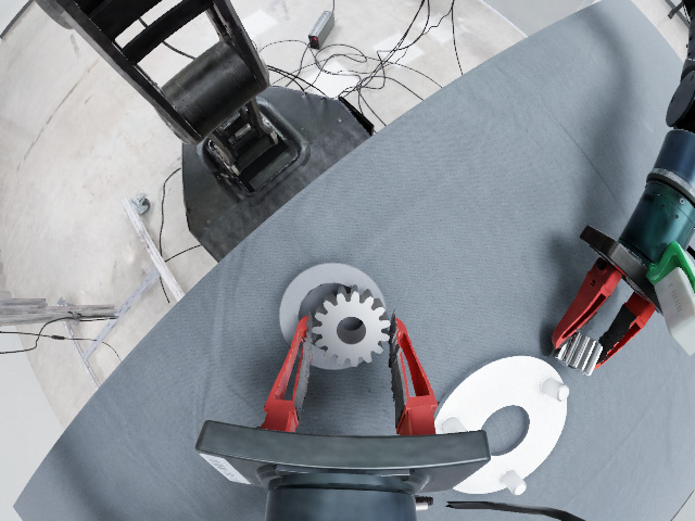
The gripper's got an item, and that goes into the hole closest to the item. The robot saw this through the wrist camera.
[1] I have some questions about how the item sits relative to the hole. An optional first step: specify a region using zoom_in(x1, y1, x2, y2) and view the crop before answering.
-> zoom_in(270, 240, 460, 430)
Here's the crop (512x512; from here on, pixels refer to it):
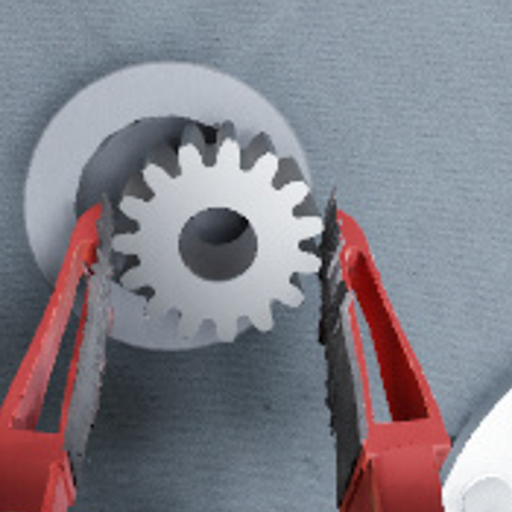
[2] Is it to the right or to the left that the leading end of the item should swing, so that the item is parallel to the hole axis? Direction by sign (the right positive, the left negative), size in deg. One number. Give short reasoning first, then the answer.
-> Leading end at (217, 212)
20 mm back along its center line: (217, 237)
If it were straight, that would be at (216, 224)
The difference has a component of 1.1 px to the right
At about 4.95 px/mm, that's 1.1 / 4.95 = 0.2 mm
Its back end leans asin(0.2 / 20) = 1° that way, so its leading end points to the left
=> 1
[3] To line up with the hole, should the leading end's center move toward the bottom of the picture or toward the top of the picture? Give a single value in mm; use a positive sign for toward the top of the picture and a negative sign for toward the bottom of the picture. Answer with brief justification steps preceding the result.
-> Leading end at (217, 212), hole at (167, 209)
Gap along the axis ≈ 4.5 mm
Pushed straight in, it lands at (217, 210)
Its miss has a component of 1.3 px toward the bottom of the picture
Scale that way ≈ 4.27 px/mm
Offset = 1.3 / 4.27 = 0.3 mm
=> 0.3
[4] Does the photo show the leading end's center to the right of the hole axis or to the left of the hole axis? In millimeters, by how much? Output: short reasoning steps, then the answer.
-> Leading end at (217, 212), hole at (167, 209)
Gap along the axis ≈ 4.5 mm
Pushed straight in, it lands at (217, 210)
Its miss has a component of 50.5 px to the right
Scale that way ≈ 4.32 px/mm
Offset = 50.5 / 4.32 = 11.7 mm
=> Right, 11.7 mm
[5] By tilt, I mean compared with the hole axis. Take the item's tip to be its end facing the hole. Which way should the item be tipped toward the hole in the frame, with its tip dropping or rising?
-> dropping
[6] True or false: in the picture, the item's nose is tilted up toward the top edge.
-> True
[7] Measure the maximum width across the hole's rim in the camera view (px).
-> 187 px
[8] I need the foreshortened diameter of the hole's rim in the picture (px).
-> 183 px
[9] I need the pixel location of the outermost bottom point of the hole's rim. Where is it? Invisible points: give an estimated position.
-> (167, 300)
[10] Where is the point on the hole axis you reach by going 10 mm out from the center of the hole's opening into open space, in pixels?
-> (164, 214)
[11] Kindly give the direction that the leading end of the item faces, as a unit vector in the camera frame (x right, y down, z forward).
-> [0.01, -0.06, 1.00]
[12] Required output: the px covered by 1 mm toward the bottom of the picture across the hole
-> 4.3
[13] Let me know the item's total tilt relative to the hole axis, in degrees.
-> 8°
